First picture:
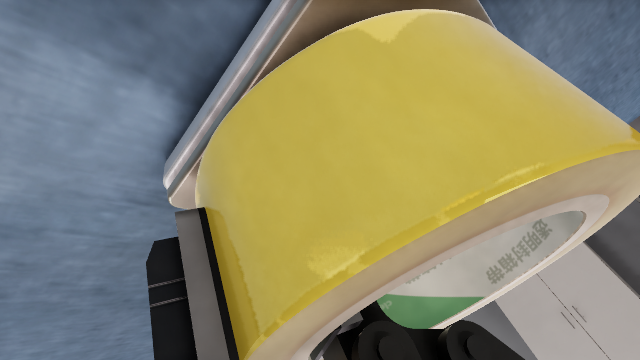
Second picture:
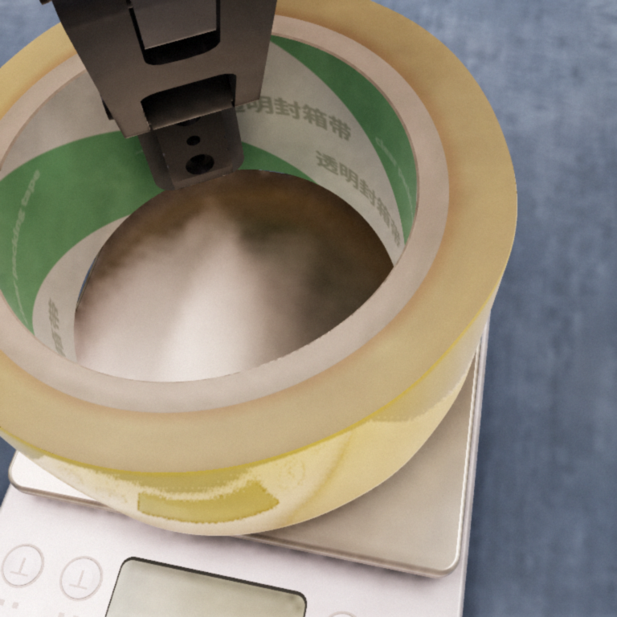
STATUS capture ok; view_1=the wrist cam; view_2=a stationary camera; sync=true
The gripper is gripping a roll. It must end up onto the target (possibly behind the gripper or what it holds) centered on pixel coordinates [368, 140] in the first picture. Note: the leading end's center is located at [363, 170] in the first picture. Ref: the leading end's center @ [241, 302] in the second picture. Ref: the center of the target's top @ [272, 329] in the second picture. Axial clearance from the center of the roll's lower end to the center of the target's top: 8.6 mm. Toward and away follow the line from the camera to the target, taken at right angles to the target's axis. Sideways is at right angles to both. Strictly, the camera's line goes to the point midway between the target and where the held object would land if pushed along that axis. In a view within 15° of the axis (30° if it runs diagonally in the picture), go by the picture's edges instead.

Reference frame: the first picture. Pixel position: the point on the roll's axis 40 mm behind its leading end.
[428, 275]
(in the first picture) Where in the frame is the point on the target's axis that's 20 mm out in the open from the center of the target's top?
[397, 180]
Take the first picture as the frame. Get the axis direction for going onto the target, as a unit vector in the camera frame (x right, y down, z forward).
[-0.36, -0.71, 0.61]
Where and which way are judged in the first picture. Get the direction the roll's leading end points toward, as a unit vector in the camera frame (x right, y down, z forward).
[-0.37, -0.74, 0.56]
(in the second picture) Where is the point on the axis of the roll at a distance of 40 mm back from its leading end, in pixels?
[213, 201]
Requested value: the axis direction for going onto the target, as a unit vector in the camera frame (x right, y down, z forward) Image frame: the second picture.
[0.02, 0.50, 0.87]
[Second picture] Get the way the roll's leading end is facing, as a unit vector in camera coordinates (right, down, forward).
[0.05, 0.47, 0.88]
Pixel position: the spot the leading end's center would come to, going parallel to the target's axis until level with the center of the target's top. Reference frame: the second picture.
[245, 319]
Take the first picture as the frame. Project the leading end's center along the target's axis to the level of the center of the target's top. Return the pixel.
[352, 153]
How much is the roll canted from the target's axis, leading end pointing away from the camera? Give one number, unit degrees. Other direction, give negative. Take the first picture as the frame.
-3
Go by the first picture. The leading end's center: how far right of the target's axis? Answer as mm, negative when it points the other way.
-7.3
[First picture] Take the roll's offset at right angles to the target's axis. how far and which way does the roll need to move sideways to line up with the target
7.3 mm right
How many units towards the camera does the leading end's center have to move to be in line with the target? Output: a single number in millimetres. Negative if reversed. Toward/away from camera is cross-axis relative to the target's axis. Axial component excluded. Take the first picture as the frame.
1.1
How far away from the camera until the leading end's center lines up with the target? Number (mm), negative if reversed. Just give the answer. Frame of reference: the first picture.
-1.1
